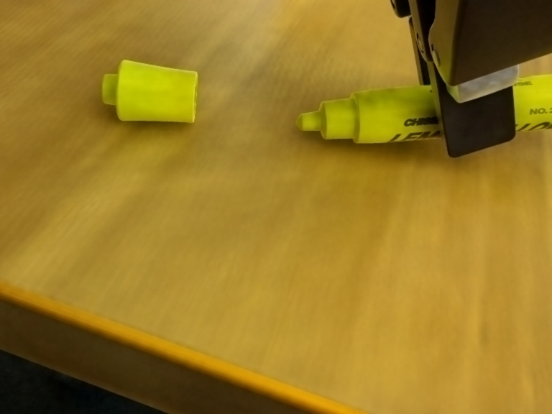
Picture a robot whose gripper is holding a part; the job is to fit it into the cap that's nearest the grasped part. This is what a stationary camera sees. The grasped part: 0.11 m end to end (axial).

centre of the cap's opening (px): (195, 97)
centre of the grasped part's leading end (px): (295, 122)
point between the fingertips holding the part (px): (467, 123)
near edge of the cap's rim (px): (194, 97)
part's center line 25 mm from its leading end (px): (371, 116)
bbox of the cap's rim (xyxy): [193, 76, 197, 118]
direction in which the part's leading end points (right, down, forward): [-0.99, 0.09, -0.06]
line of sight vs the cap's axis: 87.1 deg
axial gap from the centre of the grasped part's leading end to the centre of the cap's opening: 32.3 mm
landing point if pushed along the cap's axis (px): (193, 113)
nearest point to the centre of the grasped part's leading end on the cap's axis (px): (295, 107)

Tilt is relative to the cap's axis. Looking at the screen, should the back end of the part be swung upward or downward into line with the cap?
downward

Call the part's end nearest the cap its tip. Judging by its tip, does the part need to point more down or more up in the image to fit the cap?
up

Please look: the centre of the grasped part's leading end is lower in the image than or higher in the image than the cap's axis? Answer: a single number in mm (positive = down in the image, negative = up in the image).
5.0

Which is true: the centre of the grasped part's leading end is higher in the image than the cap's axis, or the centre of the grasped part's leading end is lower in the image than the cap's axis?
lower

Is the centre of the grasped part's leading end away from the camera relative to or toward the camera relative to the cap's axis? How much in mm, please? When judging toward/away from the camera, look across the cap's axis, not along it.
Unclear from this view: probably between 20.0 mm toward and 5.0 mm away. I'd look again from closer, or from another side.
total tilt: 9.9 deg
